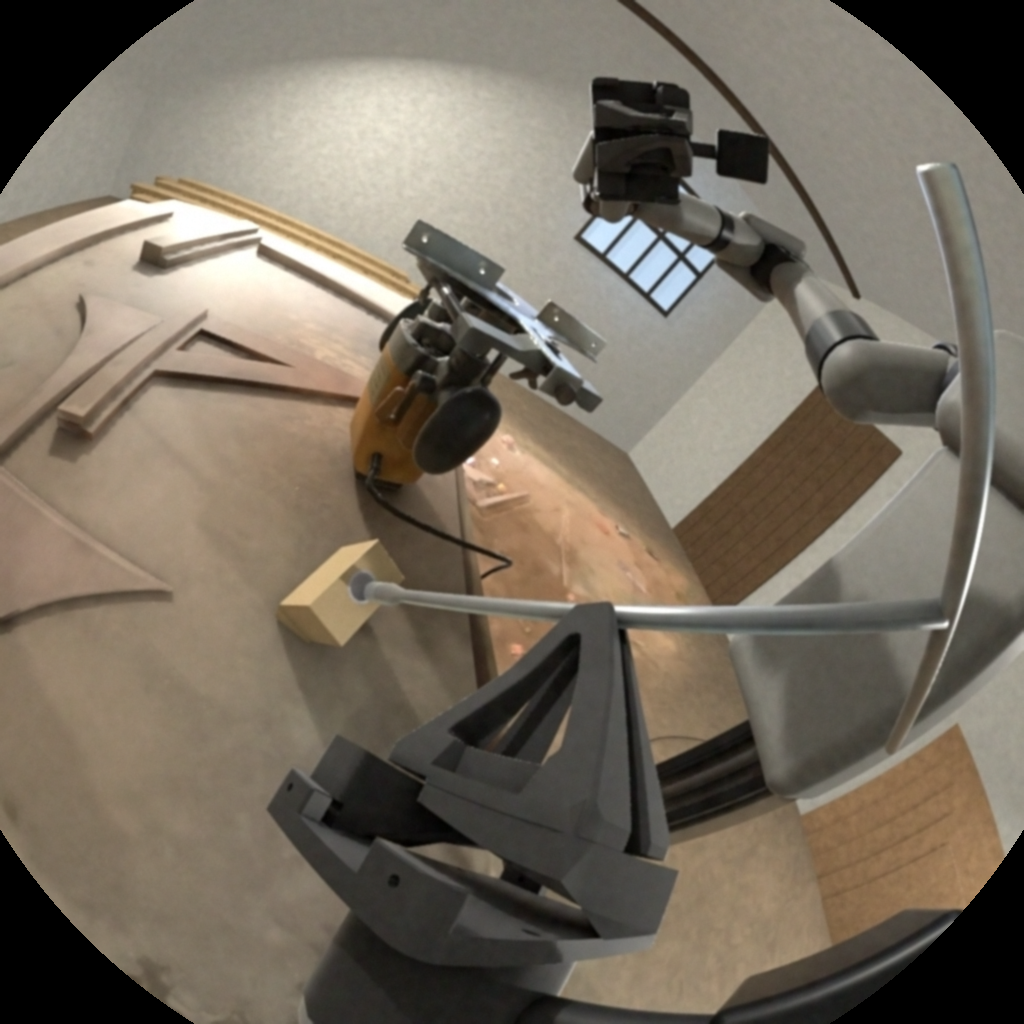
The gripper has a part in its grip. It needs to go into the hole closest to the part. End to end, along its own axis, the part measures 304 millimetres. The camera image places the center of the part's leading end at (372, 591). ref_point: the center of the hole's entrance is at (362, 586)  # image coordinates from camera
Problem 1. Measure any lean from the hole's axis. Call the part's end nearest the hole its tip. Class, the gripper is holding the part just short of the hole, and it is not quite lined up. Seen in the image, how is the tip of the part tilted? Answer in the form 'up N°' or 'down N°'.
up 3°
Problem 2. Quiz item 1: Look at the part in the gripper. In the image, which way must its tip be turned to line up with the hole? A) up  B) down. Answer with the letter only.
B
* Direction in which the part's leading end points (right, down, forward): [-0.68, 0.13, 0.72]
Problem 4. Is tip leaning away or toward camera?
away
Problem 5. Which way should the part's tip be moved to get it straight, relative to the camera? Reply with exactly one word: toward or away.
toward
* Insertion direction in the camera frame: [-0.78, 0.17, 0.60]
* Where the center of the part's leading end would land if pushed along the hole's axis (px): (370, 591)
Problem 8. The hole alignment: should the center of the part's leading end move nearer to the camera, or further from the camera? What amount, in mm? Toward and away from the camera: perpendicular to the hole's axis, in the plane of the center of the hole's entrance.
Nearer, 6.5 mm
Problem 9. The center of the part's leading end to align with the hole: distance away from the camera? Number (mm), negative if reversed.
-6.5
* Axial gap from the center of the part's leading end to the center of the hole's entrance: 2.3 mm
